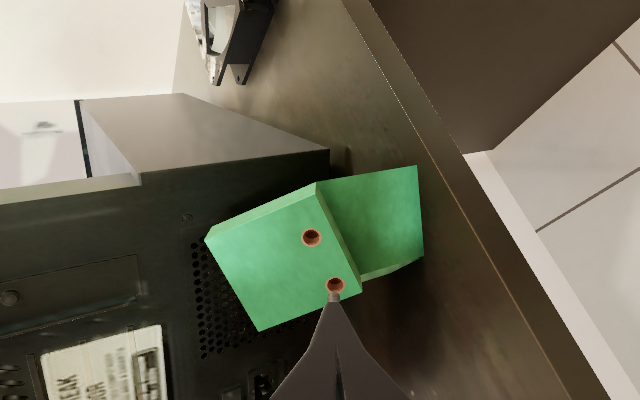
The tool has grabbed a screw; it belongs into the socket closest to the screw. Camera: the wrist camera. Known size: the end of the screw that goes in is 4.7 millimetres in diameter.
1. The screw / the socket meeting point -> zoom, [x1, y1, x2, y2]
[280, 230, 380, 330]
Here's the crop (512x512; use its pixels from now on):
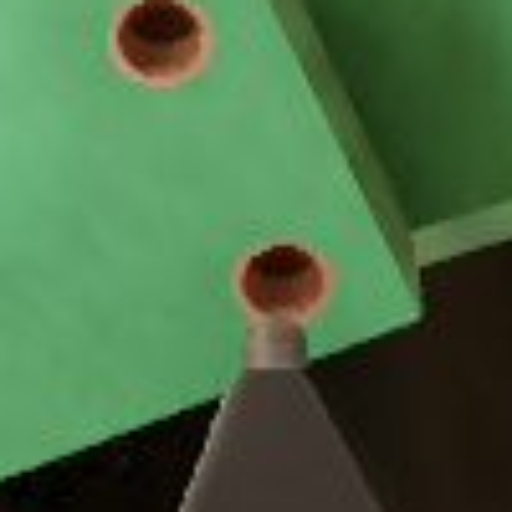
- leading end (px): [274, 337]
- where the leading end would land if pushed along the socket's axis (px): [270, 217]
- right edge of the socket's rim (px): [324, 281]
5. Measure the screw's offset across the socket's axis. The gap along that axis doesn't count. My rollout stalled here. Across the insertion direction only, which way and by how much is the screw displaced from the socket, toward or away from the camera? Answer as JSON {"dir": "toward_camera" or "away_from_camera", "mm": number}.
{"dir": "toward_camera", "mm": 6}
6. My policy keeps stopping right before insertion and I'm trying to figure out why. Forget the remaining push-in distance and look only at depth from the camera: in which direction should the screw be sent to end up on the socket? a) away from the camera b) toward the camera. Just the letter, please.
a
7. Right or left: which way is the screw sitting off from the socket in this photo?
left
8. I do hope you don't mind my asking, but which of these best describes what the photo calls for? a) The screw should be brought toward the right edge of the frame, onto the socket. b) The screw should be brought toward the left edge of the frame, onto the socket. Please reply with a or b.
a
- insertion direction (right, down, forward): [0.01, -0.34, 0.94]
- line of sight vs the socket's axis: 31 degrees
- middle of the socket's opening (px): [282, 282]
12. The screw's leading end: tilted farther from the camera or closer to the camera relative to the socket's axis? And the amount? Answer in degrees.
Hard to tell from this view: probably between 14 degrees closer and 23 degrees farther. A closer look or another angle would help.
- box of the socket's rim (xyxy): [242, 246, 323, 317]
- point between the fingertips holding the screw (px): [267, 438]
